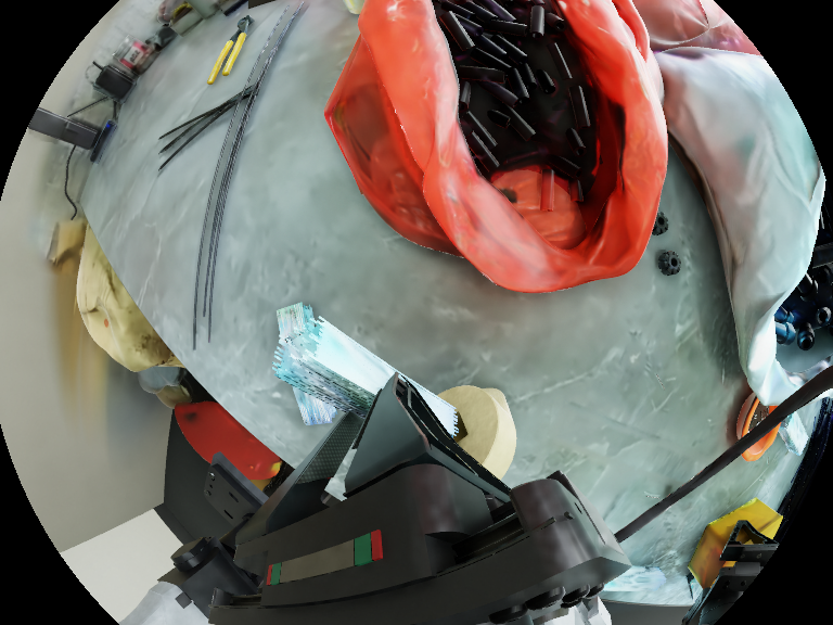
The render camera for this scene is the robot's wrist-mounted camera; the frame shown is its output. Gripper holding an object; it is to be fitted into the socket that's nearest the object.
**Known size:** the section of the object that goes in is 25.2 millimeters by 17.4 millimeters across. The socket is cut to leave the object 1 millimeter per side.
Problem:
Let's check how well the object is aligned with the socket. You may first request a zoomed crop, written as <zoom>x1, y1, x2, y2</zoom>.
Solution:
<zoom>280, 280, 480, 480</zoom>
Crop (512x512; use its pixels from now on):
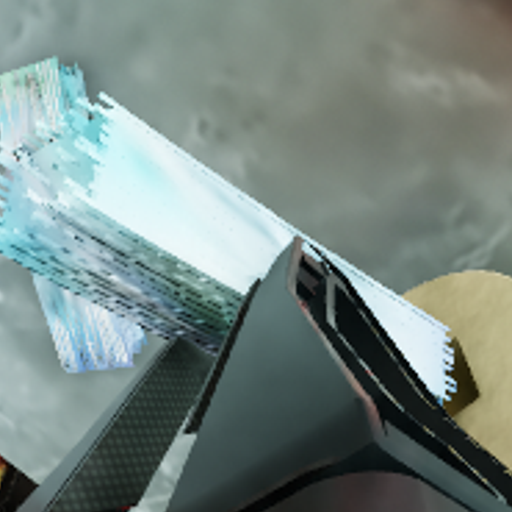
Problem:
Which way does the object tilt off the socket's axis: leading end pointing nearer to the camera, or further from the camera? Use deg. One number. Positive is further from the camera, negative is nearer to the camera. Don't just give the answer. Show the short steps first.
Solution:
If it were straight, the object would be seen about 48° from end-on
It's seen about 35° from end-on
Its tail end leans 48 - 35 = 13° nearer to the camera, so its leading end points further from the camera
Final answer: 13
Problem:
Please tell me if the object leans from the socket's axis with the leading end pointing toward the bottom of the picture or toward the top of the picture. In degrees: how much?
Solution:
up, 6°
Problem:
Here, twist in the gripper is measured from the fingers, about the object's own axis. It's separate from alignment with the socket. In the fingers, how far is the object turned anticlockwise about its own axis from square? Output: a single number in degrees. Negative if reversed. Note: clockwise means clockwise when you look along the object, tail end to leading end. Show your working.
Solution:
Across its leading end, its midline runs from (403, 343) to (406, 415)
Square in the fingers, that would run from (391, 348) to (419, 410)
So it's rolled about 22° clockwise
Final answer: -22
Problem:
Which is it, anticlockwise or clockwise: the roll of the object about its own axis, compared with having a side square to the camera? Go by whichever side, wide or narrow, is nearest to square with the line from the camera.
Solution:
anticlockwise
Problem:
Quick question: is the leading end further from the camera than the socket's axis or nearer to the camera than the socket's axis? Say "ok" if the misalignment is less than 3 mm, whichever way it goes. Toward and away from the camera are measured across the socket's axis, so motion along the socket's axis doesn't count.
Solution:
further
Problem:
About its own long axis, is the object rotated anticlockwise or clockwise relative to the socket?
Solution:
clockwise
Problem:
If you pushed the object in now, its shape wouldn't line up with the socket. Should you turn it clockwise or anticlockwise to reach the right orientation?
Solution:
Turn it anticlockwise.
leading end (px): (404, 378)
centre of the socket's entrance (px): (419, 399)
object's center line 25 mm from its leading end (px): (339, 345)
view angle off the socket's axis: 47°
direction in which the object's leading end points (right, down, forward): [0.57, 0.54, 0.62]
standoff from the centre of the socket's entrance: 3.4 mm
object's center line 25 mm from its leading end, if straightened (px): (331, 323)
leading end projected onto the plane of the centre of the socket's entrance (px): (413, 385)
